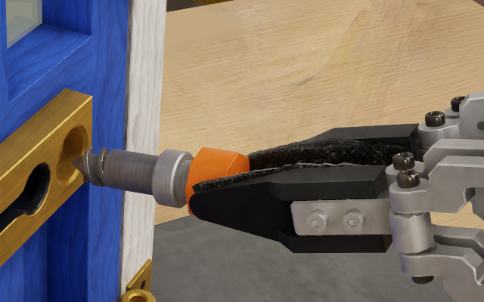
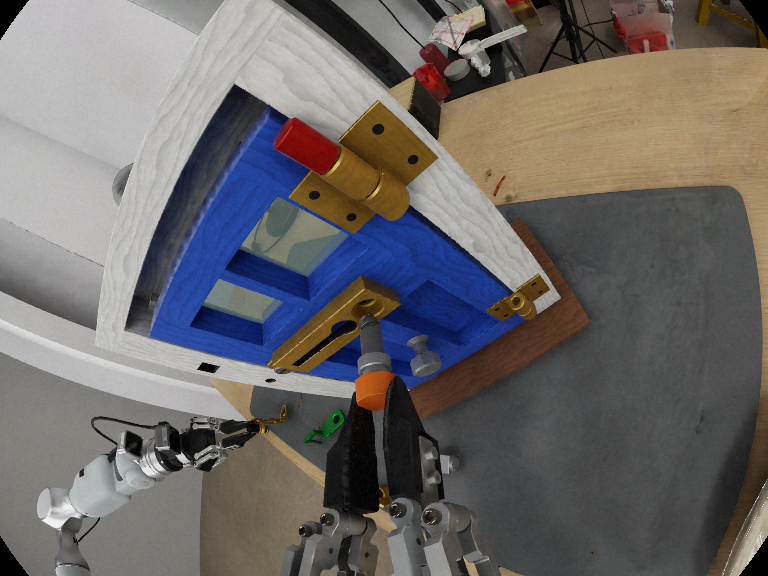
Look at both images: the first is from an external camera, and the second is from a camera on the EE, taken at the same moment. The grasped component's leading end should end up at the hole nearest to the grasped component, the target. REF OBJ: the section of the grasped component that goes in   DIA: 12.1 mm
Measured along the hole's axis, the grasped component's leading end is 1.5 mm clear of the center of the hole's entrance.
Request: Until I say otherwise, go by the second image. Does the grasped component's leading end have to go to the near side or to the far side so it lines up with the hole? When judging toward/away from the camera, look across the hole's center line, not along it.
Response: Near side

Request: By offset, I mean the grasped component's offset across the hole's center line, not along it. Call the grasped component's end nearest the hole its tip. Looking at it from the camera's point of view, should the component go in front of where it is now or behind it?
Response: front

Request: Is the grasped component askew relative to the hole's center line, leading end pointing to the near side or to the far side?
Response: Far side
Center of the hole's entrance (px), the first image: (71, 155)
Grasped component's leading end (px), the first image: (73, 162)
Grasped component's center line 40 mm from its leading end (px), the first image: (190, 180)
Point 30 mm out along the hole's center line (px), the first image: (159, 182)
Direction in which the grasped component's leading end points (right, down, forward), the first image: [-0.92, -0.13, 0.38]
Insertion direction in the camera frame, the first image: [-0.92, -0.27, 0.27]
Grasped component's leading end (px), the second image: (368, 313)
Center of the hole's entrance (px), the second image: (368, 309)
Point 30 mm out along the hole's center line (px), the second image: (380, 355)
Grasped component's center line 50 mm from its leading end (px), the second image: (377, 393)
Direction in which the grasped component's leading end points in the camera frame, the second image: [-0.12, -0.72, 0.69]
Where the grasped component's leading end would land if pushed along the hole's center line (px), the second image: (368, 310)
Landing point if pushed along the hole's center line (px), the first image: (69, 161)
